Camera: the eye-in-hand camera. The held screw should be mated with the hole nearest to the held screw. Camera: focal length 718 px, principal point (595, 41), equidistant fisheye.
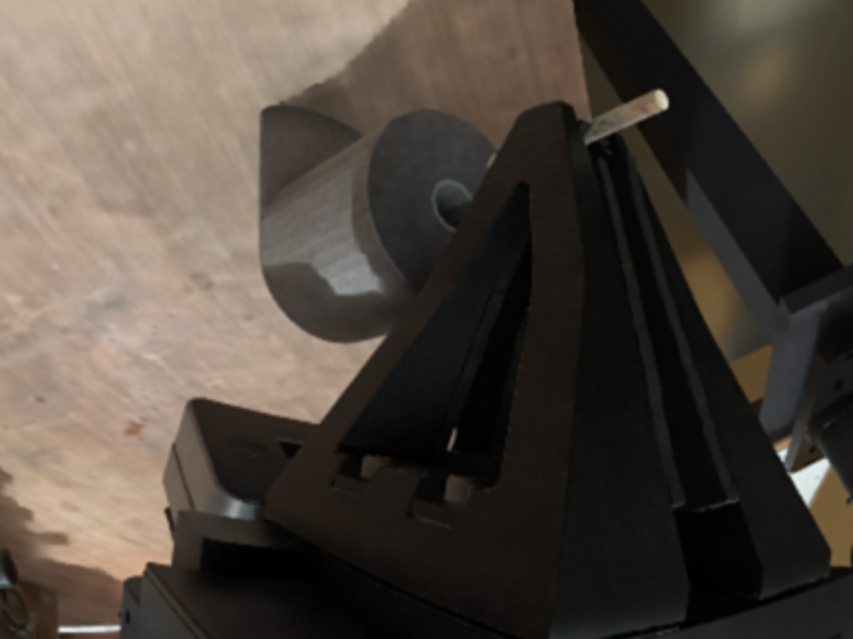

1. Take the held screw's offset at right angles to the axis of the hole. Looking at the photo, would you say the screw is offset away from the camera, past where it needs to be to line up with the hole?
No
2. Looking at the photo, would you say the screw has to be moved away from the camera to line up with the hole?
Yes
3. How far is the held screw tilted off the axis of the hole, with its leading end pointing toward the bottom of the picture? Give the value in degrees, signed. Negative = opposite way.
-1
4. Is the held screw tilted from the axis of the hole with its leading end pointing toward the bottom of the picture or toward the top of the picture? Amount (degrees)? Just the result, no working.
up, 1°
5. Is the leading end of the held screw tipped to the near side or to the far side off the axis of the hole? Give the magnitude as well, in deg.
far side, 7°
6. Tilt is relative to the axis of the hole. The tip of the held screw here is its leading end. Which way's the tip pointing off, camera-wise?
Away from the camera.
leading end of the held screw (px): (500, 171)
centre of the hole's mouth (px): (454, 206)
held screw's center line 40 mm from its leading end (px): (659, 99)
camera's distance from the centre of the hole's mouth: 15.0 cm
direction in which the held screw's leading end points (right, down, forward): [-0.70, 0.39, 0.60]
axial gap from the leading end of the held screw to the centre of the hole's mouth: 17.1 mm
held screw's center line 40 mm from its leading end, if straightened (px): (671, 87)
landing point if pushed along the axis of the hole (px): (443, 197)
